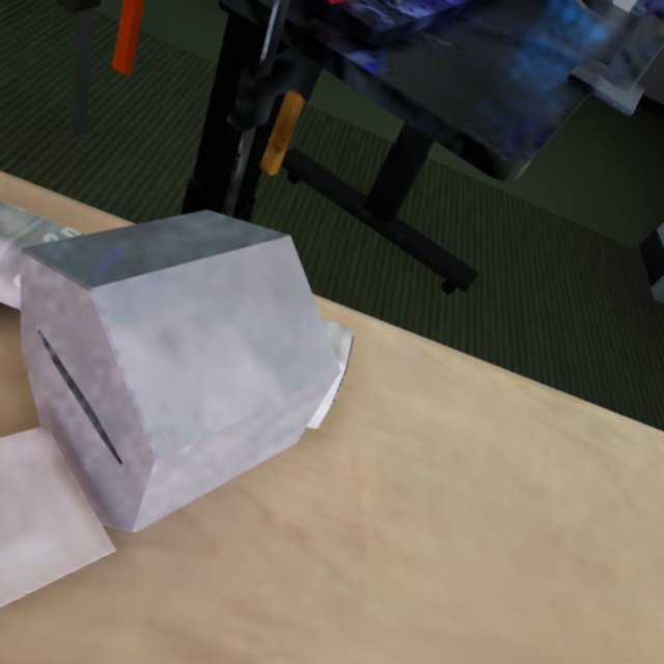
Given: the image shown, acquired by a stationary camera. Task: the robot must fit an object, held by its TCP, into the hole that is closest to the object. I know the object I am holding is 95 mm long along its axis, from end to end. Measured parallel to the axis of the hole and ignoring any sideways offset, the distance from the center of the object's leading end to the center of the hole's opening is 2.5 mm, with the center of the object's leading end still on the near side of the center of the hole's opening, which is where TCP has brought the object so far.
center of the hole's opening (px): x=77, y=392
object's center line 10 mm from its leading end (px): x=38, y=501
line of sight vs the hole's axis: 73.4°
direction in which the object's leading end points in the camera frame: [0.60, -0.15, 0.78]
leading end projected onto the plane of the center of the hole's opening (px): x=90, y=480
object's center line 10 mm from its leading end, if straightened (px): x=37, y=506
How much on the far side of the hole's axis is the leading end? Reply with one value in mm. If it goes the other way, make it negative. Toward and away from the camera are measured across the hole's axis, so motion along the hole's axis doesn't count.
17.2
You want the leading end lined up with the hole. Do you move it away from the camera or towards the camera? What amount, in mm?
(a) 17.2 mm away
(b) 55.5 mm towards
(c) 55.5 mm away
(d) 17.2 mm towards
d
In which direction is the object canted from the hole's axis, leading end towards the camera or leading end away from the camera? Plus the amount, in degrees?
12.2° away
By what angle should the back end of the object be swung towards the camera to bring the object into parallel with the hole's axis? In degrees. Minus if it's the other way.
-12.2
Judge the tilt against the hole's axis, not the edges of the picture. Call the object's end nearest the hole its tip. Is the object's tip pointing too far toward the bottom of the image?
Yes
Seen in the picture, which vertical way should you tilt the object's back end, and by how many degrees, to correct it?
Down, 5.4°
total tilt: 13.4°
